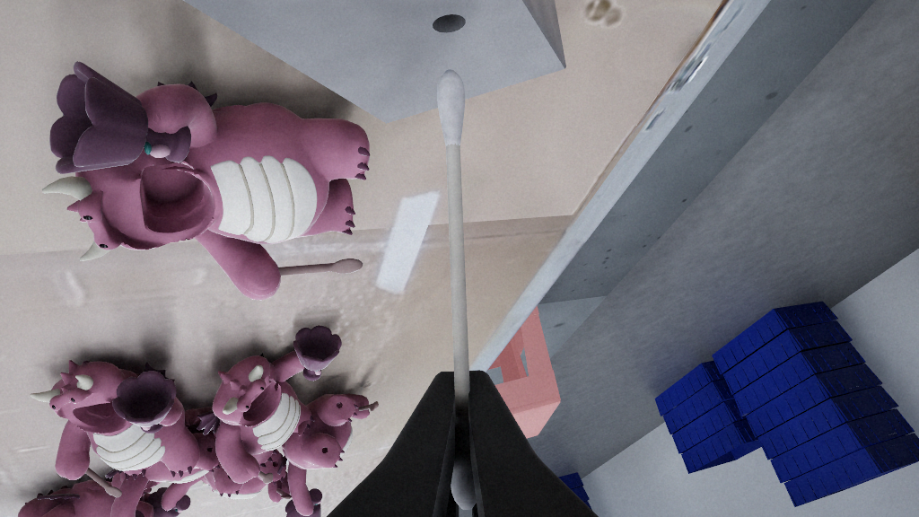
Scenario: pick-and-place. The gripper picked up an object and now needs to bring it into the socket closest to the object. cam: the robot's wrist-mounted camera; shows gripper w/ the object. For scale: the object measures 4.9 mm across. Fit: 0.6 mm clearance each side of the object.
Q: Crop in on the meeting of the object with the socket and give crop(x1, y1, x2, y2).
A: crop(250, 0, 590, 340)
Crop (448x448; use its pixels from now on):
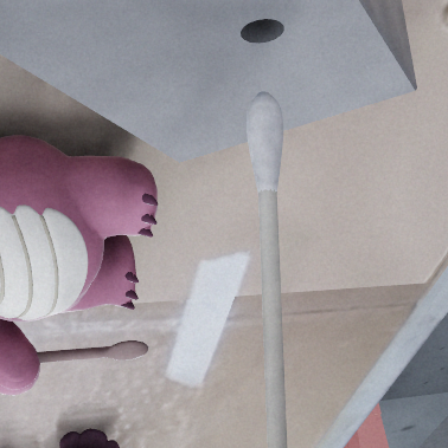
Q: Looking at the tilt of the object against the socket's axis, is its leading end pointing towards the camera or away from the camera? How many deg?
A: away, 0.7°
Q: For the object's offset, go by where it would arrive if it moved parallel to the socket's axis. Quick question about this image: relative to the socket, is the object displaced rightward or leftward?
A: It's displaced leftward.
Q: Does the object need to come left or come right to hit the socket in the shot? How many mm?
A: Right, 1.0 mm
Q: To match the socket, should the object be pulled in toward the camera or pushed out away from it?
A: Pushed out
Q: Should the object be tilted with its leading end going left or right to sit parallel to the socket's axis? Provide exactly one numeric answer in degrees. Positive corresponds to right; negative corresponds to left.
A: -5.5
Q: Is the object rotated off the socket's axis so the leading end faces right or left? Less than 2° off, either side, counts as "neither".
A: right
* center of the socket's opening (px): (262, 31)
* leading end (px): (263, 92)
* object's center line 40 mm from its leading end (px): (275, 392)
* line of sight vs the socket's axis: 60.2°
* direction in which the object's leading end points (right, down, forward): [-0.04, -0.98, 0.18]
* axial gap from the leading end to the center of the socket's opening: 11.6 mm
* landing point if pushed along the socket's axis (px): (252, 13)
